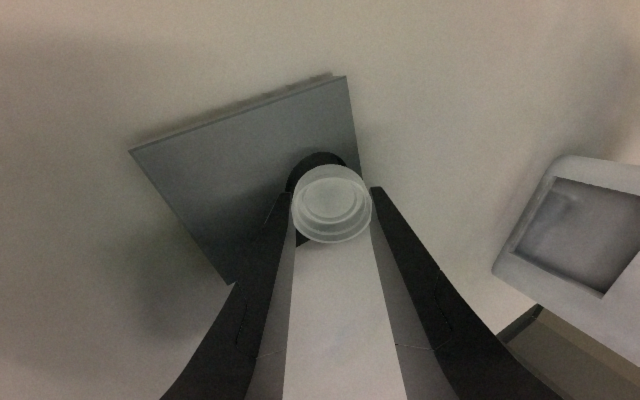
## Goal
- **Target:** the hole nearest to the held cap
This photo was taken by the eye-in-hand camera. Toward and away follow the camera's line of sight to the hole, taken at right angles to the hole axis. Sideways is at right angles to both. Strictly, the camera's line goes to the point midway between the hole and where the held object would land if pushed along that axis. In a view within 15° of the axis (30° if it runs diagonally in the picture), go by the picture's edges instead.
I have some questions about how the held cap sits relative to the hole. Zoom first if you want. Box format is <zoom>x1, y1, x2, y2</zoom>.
<zoom>250, 140, 390, 280</zoom>
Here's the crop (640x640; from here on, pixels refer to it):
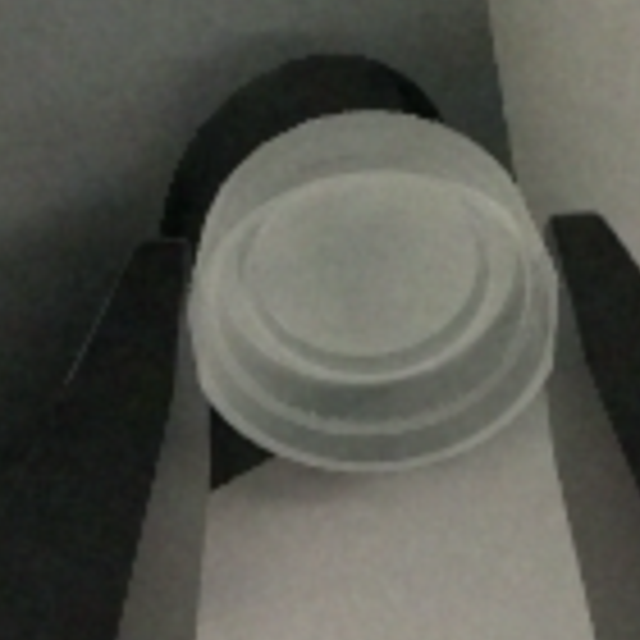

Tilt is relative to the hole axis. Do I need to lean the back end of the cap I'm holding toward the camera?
No.

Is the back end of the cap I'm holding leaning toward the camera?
Yes.

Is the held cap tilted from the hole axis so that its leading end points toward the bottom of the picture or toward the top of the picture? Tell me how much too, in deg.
up, 24°

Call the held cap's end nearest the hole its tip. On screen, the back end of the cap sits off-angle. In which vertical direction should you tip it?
Up

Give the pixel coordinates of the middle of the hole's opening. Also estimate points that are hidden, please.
[318, 218]

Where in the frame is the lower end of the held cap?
[366, 258]

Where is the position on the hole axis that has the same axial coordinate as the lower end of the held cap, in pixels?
[372, 258]

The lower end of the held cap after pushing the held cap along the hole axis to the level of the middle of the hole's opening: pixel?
[312, 217]
